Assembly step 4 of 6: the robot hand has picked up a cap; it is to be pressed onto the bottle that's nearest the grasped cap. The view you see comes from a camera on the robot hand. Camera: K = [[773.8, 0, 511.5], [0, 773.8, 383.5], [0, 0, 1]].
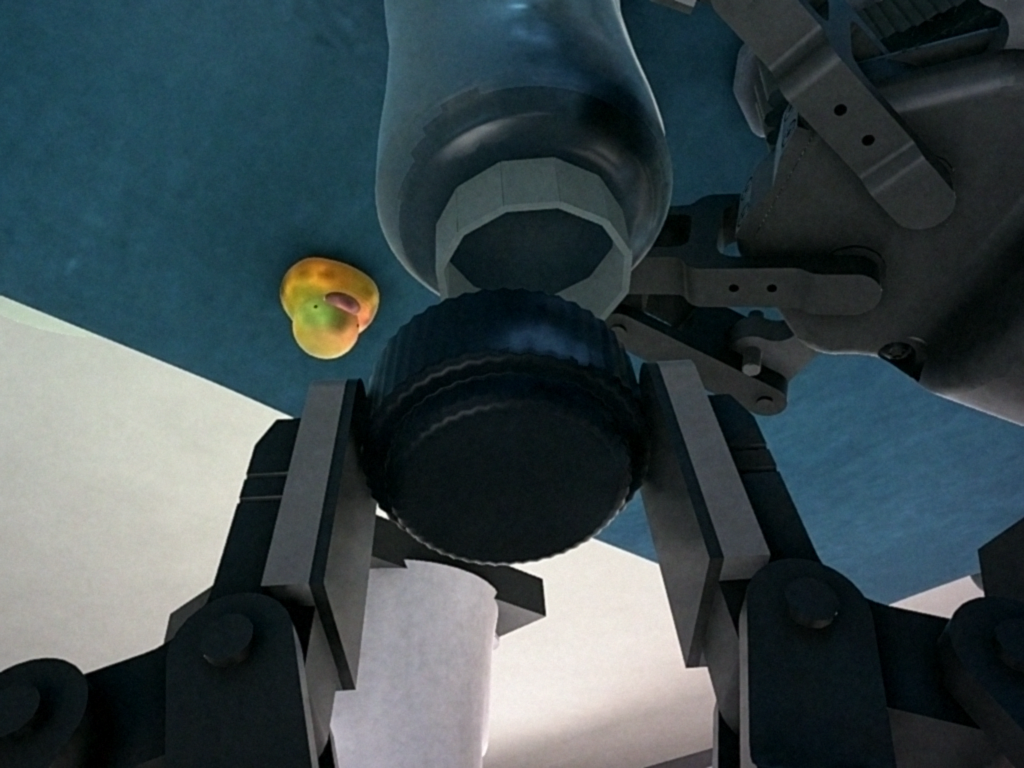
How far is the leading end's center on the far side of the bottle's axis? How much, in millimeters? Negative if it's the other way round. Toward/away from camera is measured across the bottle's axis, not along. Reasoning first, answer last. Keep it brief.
Leading end at (502, 398), bottle at (533, 281)
Gap along the axis ≈ 27.4 mm
Pushed straight on, it lands at (494, 277)
Its miss has a component of 7.4 px nearer to the camera
Scale that way ≈ 4.05 px/mm
Offset = 7.4 / 4.05 = 1.8 mm
Final answer: -1.8
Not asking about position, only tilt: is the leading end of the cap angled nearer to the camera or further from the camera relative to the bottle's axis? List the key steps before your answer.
If it were straight, the cap would be seen about 52° from end-on
It's seen about 40° from end-on
Its tail end leans 52 - 40 = 12° nearer to the camera, so its leading end points further from the camera
Final answer: further
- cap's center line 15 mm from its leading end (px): (506, 466)
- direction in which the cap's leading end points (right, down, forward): [-0.05, -0.63, 0.77]
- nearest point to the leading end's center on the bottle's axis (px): (547, 401)
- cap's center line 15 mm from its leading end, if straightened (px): (508, 479)
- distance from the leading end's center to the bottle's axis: 7.2 mm
